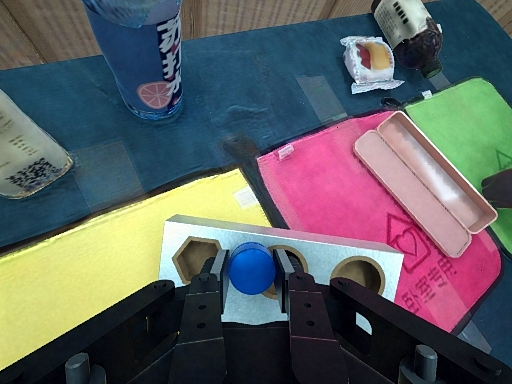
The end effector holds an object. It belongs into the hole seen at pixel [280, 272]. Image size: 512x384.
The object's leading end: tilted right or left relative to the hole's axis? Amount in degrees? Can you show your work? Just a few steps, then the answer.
Leading end at [251, 263]
10 mm back along its center line: [251, 268]
If it were straight, that would be at [251, 269]
The difference has a component of 0.4 px right
At about 1.57 px/mm, that's 0.4 / 1.57 = 0.3 mm
Its back end leans asin(0.3 / 10) = 2° that way, so its leading end points left
Final answer: left, 2°
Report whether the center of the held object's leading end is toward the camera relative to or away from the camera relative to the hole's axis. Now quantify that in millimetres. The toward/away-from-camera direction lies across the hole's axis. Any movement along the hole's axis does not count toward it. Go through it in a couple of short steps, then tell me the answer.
Leading end at [251, 263], hole at [280, 272]
Gap along the axis ≈ 4.9 mm
Pushed straight in, it lands at [251, 260]
Its miss has a component of 16.7 px toward the camera
Scale that way ≈ 1.36 px/mm
Offset = 16.7 / 1.36 = 12.3 mm
Final answer: toward, 12.3 mm
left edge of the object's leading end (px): [229, 266]
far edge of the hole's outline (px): [283, 295]
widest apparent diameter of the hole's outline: 48 px
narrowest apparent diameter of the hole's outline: 46 px
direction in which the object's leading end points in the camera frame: [-0.03, -0.02, 1.00]
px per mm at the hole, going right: 1.4
